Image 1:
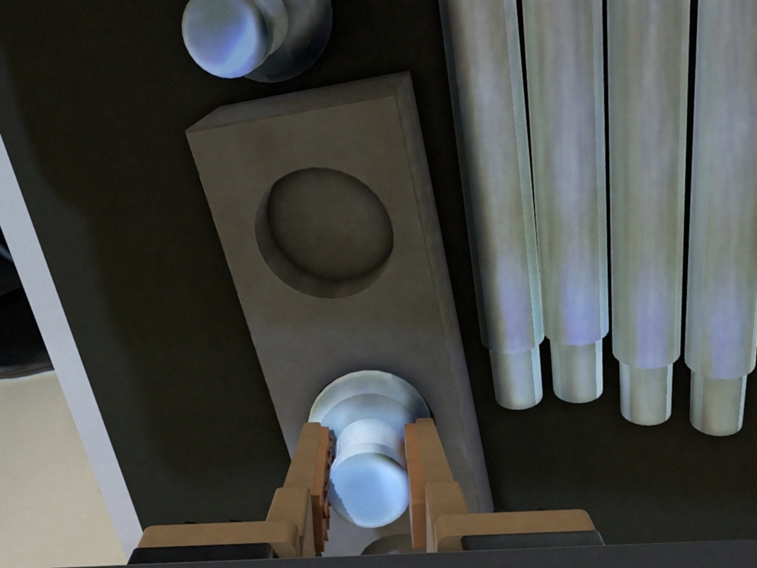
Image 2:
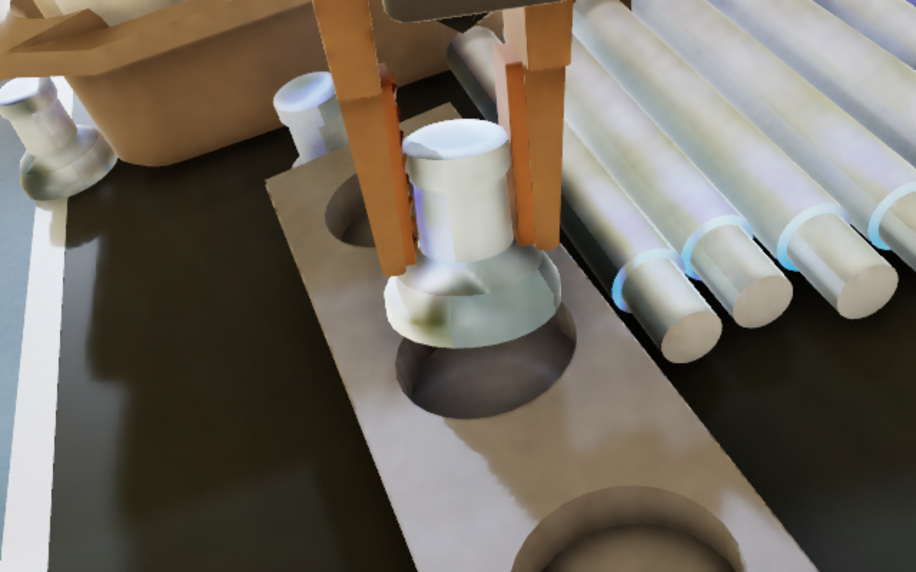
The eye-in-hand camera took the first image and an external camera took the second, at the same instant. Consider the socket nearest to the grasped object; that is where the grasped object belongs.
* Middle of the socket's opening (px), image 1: (372, 425)
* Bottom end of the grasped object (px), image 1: (369, 428)
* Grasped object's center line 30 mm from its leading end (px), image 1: (369, 484)
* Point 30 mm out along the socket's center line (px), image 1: (352, 498)
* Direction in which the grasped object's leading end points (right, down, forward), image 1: [-0.01, -0.25, 0.97]
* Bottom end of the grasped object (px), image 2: (473, 301)
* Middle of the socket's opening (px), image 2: (484, 346)
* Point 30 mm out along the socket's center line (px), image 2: (444, 229)
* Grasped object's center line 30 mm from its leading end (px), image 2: (456, 155)
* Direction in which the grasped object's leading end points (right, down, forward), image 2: [0.11, 0.88, 0.47]
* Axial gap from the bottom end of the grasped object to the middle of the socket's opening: 0.0077 m
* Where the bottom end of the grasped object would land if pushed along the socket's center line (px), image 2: (482, 329)
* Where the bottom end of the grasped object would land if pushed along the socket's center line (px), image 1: (374, 411)
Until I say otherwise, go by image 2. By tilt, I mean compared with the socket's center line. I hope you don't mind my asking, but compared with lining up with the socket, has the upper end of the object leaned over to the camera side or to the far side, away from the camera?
Far side
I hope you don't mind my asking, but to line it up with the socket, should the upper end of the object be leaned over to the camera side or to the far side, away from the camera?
Camera side
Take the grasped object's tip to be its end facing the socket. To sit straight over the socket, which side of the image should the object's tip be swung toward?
Right
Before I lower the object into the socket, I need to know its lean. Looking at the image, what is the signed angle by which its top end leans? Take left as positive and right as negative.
-10°
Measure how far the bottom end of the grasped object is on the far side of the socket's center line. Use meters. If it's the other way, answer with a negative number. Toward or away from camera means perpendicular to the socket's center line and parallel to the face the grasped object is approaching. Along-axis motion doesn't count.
+0.0048
